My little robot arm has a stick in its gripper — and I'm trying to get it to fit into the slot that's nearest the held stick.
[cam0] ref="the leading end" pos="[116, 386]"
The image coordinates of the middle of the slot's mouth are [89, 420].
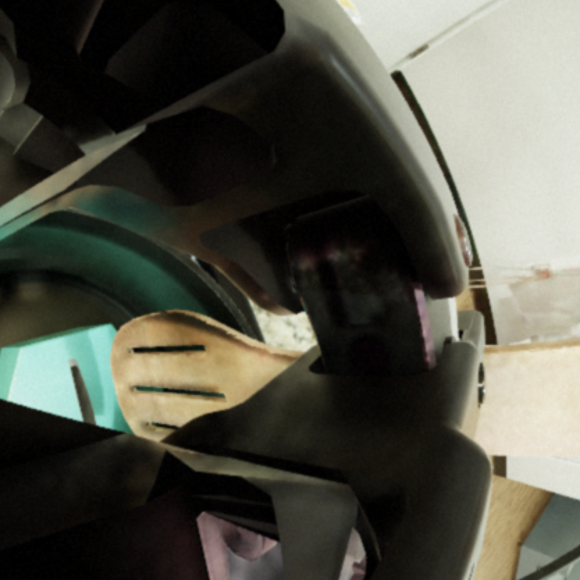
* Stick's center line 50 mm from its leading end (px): [199, 392]
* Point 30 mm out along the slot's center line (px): [127, 431]
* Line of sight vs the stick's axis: 34°
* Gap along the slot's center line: 12.4 mm
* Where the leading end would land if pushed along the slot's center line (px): [101, 384]

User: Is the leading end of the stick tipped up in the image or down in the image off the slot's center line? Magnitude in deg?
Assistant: Down, 1°

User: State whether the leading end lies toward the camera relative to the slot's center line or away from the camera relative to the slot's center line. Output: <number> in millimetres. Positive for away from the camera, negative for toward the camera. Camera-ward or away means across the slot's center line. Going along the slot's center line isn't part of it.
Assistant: 2.5

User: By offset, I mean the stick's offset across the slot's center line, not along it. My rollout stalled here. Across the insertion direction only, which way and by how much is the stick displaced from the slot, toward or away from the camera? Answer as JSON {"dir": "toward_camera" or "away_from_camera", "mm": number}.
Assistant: {"dir": "away_from_camera", "mm": 2.5}
